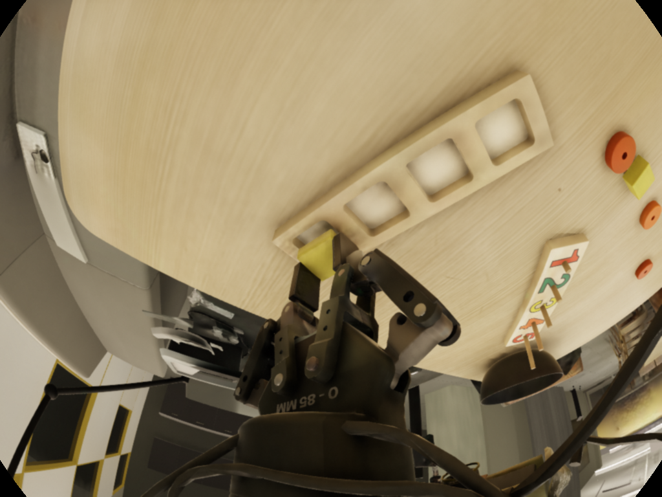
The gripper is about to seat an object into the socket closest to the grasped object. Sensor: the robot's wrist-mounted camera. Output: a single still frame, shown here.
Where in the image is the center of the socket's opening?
(322, 244)
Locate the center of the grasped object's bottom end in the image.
(326, 251)
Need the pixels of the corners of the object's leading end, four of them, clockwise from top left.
(297, 249), (331, 227), (355, 254), (322, 272)
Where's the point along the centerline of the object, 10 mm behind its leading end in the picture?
(326, 260)
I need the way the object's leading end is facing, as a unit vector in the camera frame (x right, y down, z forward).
[0.02, -0.60, 0.80]
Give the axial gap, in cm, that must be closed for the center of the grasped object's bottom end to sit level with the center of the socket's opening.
0.58 cm
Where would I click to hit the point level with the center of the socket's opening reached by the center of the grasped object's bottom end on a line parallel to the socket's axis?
(327, 246)
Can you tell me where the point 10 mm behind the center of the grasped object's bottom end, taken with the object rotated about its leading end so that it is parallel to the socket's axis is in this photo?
(325, 261)
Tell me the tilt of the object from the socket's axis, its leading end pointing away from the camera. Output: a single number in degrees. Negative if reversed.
7.6
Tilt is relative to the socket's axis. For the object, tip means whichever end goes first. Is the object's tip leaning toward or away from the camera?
It's leaning away from the camera.
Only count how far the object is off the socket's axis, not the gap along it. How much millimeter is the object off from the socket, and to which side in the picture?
3.7 mm to the right
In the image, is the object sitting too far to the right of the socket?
Yes
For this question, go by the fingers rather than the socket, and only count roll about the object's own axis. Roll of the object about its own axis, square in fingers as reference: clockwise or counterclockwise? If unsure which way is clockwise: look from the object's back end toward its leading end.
Clockwise
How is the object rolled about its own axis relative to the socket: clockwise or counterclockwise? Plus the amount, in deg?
3.7° clockwise
